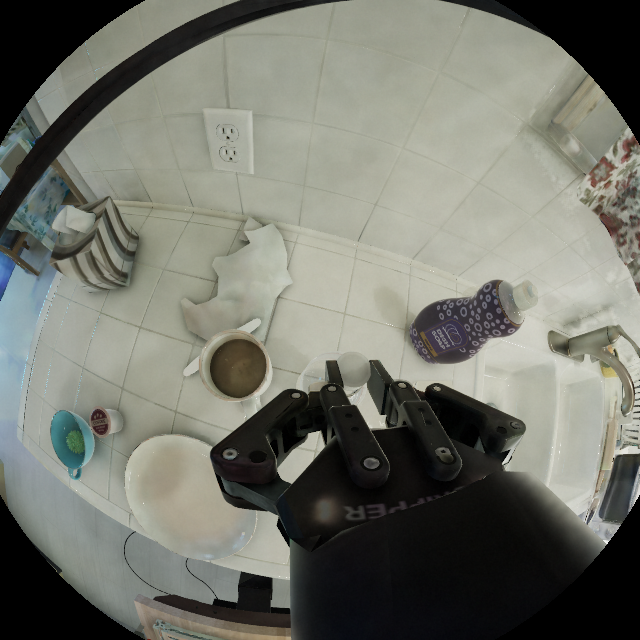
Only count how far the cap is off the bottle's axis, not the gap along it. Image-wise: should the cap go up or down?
Down
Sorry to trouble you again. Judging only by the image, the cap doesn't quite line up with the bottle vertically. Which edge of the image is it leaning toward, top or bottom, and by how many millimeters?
Top, 4.1 mm
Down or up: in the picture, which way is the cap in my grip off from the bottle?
up
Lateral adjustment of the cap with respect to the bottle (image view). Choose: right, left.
Right
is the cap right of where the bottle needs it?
no
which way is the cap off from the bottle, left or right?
left
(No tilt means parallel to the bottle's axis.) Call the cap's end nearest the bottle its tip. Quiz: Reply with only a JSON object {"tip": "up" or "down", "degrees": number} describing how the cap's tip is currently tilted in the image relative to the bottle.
{"tip": "down", "degrees": 7}
